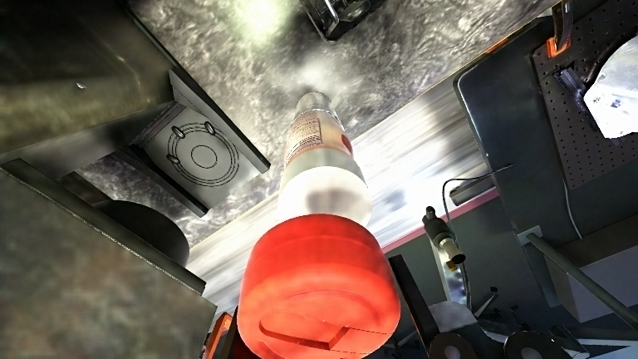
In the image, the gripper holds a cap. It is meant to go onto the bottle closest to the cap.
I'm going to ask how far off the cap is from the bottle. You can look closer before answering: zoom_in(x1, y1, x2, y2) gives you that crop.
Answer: zoom_in(150, 39, 470, 359)
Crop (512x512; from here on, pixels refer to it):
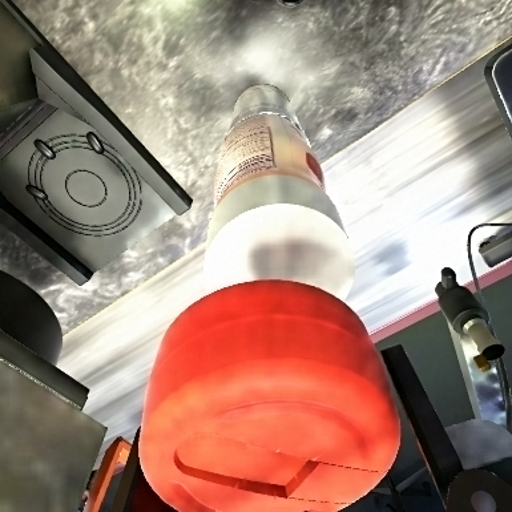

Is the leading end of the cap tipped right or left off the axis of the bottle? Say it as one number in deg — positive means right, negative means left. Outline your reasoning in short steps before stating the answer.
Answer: Leading end at (265, 367)
30 mm back along its center line: (270, 459)
If it were straight, that would be at (267, 459)
The difference has a component of 2.4 px right
At about 3.73 px/mm, that's 2.4 / 3.73 = 0.6 mm
Its back end leans asin(0.6 / 30) = 1° that way, so its leading end points left
So: -1

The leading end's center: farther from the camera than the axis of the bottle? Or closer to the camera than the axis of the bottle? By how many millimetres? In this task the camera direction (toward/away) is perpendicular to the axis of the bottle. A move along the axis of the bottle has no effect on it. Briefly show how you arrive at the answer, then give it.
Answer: Leading end at (265, 367), bottle at (279, 276)
Gap along the axis ≈ 40.6 mm
Pushed straight on, it lands at (263, 291)
Its miss has a component of 14.9 px farther from the camera
Scale that way ≈ 1.85 px/mm
Offset = 14.9 / 1.85 = 8.1 mm
So: farther, 8.1 mm

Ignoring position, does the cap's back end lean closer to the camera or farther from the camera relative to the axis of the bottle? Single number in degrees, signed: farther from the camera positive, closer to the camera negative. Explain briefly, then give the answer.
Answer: Leading end at (265, 367)
30 mm back along its center line: (270, 459)
If it were straight, that would be at (267, 459)
The difference has a component of 0.0 px farther from the camera
At about 2.14 px/mm, that's 0.0 / 2.14 = 0.0 mm
Its back end leans asin(0.0 / 30) = 0° that way
So: 0
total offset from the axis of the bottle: 11.1 mm
